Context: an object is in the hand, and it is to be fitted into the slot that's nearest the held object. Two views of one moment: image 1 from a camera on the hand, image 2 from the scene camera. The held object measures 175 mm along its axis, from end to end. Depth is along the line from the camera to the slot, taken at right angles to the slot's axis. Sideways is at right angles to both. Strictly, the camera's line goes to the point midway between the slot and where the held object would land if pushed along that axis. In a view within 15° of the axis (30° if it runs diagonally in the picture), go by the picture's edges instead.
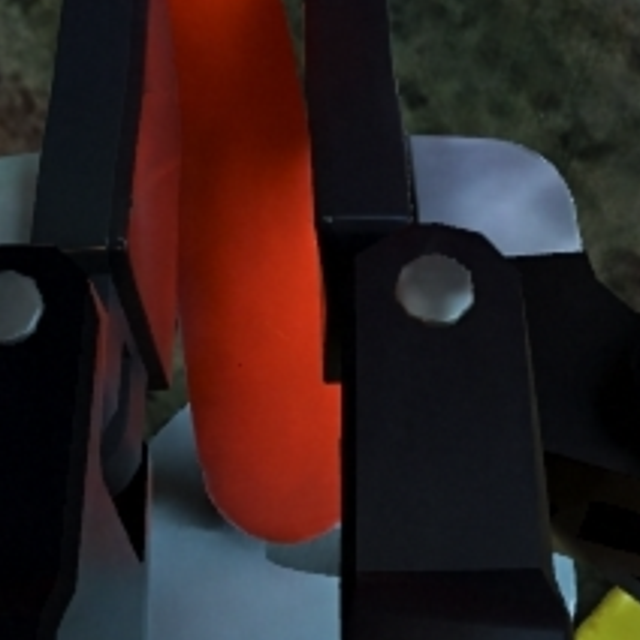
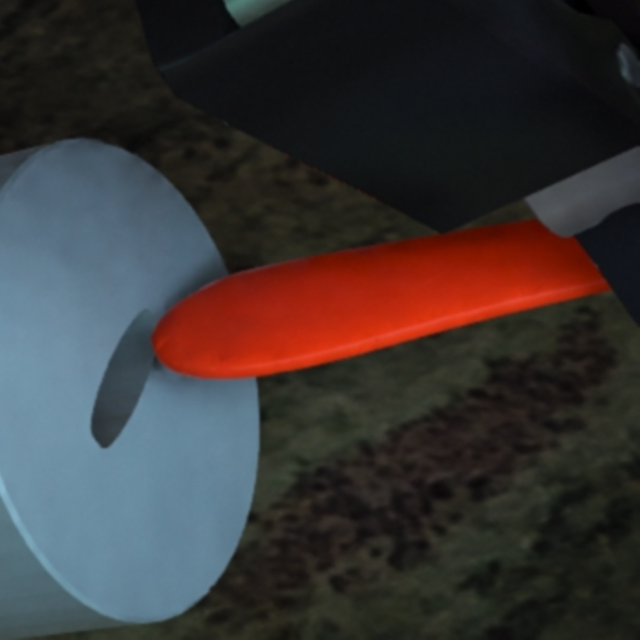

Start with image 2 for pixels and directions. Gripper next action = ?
Tilt the object's back end 18° nearer to the camera, pivoting on its leading end. Shift the object 4.0 mm toward the bottom of the picture and 7.1 mm nearer to the camera. Then push it straight in.
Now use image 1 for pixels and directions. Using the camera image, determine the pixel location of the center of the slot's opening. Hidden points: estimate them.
(351, 552)
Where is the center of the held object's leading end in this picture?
(291, 540)
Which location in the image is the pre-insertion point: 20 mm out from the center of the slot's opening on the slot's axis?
(387, 475)
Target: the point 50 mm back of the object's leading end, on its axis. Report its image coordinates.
(251, 236)
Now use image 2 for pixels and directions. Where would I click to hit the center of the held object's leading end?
(151, 340)
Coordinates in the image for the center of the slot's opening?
(125, 377)
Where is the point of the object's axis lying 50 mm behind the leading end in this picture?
(525, 266)
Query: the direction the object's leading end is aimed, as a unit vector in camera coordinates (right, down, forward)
[-0.93, 0.19, 0.32]
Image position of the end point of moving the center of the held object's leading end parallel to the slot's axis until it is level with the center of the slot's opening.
(150, 341)
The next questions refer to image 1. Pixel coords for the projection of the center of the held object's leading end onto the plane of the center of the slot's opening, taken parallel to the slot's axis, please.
(290, 541)
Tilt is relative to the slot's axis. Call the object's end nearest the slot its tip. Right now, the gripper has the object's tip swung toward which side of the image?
Right
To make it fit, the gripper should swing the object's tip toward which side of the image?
Left
